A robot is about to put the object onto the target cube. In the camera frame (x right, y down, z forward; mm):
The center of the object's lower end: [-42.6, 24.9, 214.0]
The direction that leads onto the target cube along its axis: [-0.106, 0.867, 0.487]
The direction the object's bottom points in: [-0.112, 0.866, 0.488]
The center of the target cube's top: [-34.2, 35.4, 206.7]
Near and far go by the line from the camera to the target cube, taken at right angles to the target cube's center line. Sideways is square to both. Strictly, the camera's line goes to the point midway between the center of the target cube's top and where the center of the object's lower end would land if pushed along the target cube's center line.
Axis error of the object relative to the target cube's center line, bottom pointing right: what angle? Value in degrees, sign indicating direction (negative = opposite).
-0.3

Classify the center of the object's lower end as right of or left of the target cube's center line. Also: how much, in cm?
left, 0.7 cm

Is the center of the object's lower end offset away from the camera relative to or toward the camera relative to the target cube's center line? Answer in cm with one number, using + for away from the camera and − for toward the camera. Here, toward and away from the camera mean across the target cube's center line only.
+1.3
